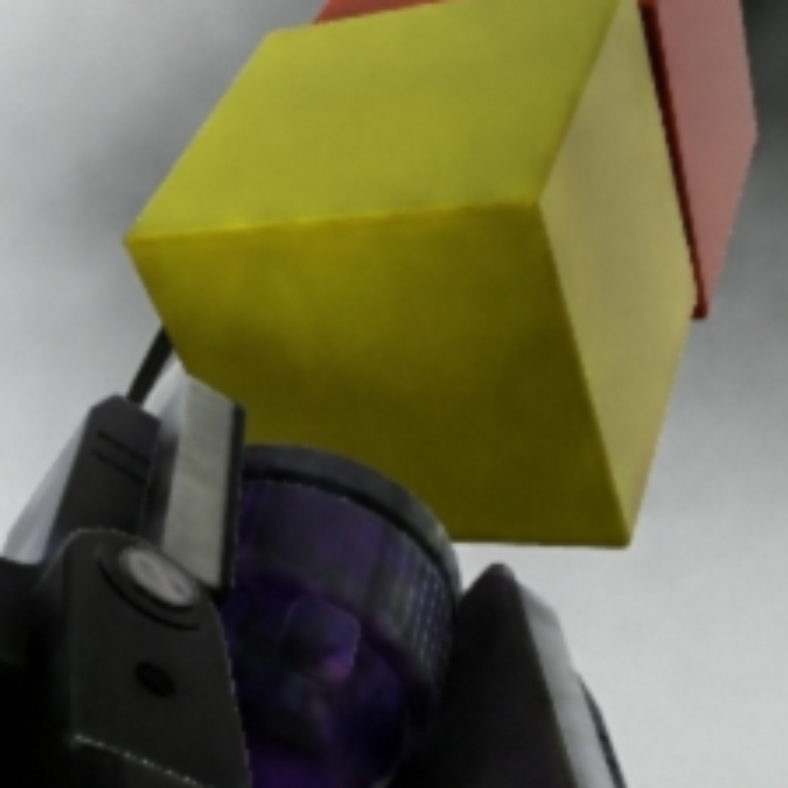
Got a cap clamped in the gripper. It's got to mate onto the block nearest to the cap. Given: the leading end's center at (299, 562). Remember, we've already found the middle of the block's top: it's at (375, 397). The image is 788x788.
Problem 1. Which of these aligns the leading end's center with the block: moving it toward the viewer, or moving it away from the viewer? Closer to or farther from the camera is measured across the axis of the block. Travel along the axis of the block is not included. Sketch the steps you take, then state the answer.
Leading end at (299, 562), block at (375, 397)
Gap along the axis ≈ 30.7 mm
Pushed straight on, it lands at (391, 363)
Its miss has a component of 37.8 px toward the viewer
Scale that way ≈ 6.12 px/mm
Offset = 37.8 / 6.12 = 6.2 mm
Final answer: away

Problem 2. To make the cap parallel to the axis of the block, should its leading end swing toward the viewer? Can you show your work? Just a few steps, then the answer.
If it were straight, the cap would be seen about 54° from end-on
It's seen about 47° from end-on
Its rear end leans 54 - 47 = 7° toward the viewer, so its leading end points away from the viewer
Final answer: yes

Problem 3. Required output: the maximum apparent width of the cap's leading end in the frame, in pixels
323

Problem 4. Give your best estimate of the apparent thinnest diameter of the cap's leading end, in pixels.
216

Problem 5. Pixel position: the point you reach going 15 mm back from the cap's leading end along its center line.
(266, 677)

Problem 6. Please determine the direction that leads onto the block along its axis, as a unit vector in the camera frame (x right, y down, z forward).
[0.40, -0.68, 0.62]
